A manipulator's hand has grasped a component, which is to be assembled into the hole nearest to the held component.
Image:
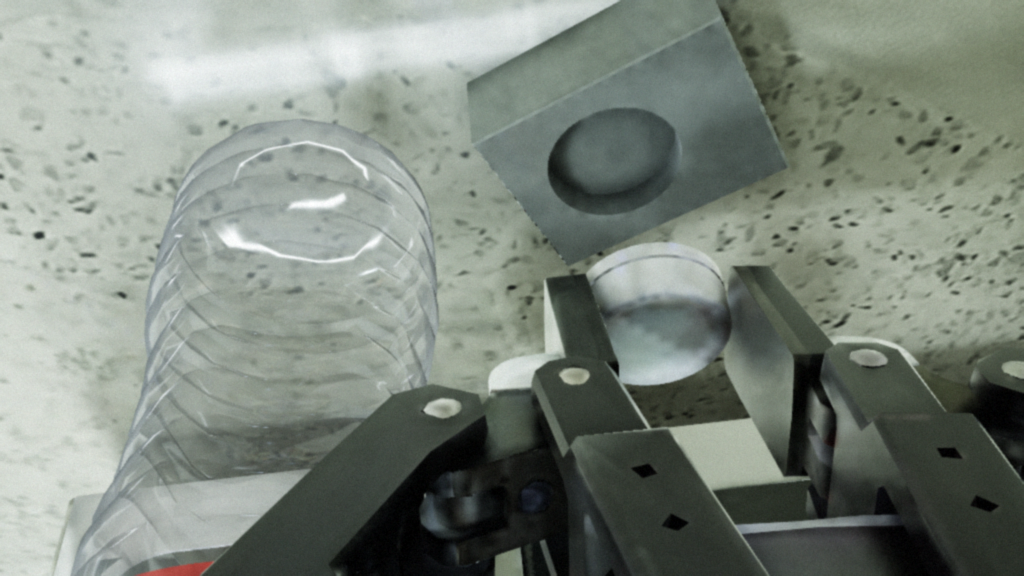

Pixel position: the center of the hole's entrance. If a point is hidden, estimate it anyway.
(614, 164)

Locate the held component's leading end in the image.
(647, 294)

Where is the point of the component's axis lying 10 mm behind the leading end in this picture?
(657, 335)

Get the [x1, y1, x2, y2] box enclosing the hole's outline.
[547, 107, 681, 215]

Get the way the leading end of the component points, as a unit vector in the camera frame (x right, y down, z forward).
[-0.08, -0.73, 0.68]

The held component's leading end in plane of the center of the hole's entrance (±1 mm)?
No

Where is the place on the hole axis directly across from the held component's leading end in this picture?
(644, 287)

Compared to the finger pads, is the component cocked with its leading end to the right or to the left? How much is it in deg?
0.5° left

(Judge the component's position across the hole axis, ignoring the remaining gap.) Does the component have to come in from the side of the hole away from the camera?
Yes

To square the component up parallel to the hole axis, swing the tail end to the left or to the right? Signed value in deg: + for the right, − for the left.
0.1

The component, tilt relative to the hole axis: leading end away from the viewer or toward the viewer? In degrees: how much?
0.0°

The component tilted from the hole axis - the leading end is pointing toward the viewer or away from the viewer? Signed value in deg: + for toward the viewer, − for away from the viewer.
0.0
